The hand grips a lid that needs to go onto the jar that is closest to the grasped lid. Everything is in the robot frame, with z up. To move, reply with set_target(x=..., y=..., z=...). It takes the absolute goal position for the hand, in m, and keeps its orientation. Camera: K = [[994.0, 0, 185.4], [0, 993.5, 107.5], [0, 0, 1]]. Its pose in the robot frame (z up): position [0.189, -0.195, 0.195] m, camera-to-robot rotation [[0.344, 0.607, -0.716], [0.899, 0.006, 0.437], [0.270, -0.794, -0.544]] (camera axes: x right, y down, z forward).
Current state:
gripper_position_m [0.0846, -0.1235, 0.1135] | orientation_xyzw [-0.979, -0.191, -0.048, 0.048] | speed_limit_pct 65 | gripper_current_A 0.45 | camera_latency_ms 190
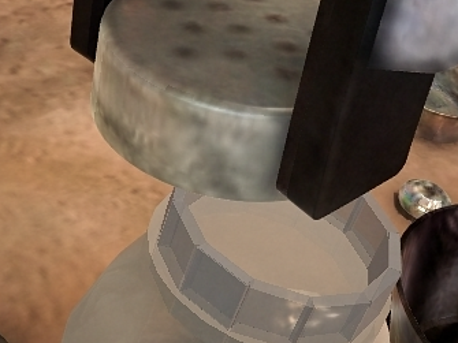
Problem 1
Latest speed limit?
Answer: 65%
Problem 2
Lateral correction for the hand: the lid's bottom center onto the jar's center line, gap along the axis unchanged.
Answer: set_target(x=0.1003, y=-0.1176, z=0.1135)
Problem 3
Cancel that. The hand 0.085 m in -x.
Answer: set_target(x=-0.0004, y=-0.1235, z=0.1135)
